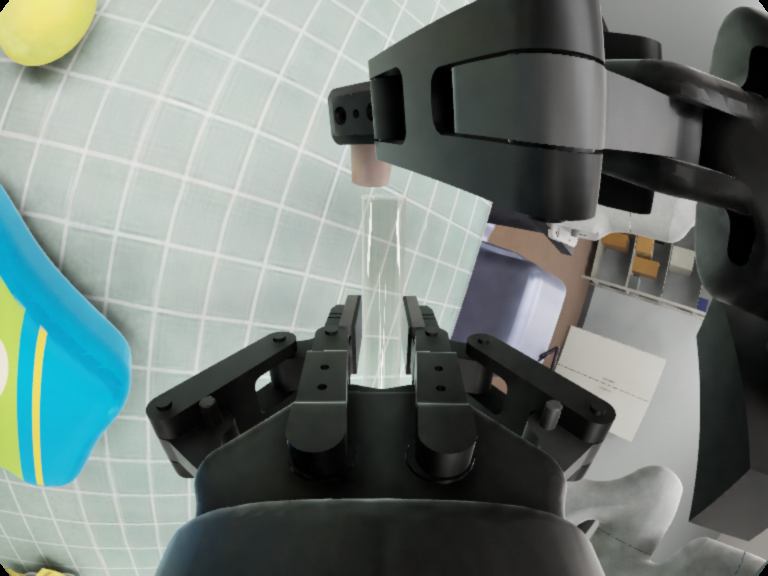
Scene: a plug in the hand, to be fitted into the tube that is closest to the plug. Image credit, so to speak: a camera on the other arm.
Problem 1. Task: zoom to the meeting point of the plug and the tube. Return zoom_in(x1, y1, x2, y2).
zoom_in(300, 100, 430, 230)
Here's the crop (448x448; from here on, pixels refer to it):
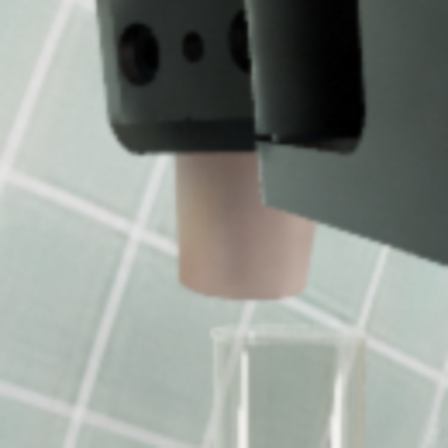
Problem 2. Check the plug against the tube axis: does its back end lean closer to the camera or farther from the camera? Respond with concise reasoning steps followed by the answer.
If it were straight, the plug would be seen about 89° from end-on
It's seen about 76° from end-on
Its back end leans 89 - 76 = 13° closer to the camera, so its leading end points farther from the camera
So: closer
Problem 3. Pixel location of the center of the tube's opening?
(289, 329)
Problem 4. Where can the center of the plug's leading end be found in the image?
(242, 285)
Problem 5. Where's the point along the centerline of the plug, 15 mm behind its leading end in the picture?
(250, 164)
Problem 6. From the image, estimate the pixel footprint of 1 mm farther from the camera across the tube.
0.4
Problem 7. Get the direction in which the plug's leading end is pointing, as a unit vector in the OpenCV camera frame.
[-0.07, 0.84, 0.54]
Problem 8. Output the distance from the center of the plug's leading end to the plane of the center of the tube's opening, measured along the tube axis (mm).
5.5 mm
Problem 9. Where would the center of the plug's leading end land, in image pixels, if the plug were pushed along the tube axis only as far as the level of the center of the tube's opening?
(241, 330)
